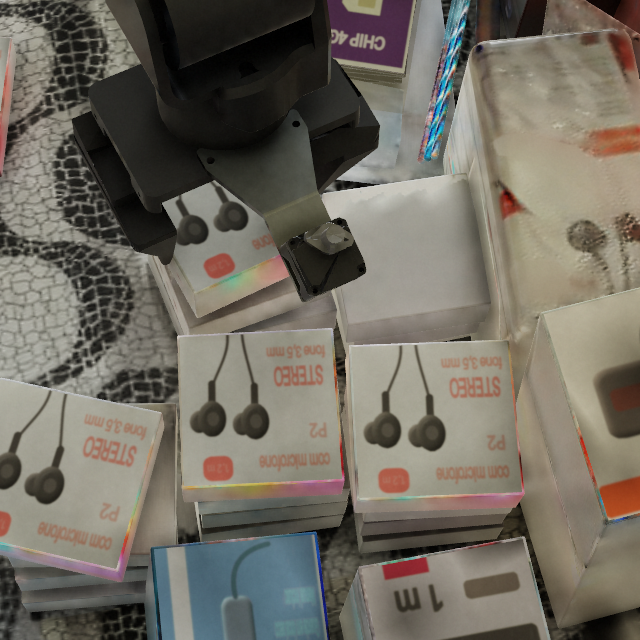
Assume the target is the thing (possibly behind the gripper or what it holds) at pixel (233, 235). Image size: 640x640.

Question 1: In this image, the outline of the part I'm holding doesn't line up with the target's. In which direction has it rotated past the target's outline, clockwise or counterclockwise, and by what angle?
Counterclockwise, 6°.
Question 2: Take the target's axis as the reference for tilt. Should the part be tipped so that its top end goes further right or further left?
right
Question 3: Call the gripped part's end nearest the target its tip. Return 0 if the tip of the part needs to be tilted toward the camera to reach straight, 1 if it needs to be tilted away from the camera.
1
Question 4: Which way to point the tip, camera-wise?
Away from the camera.
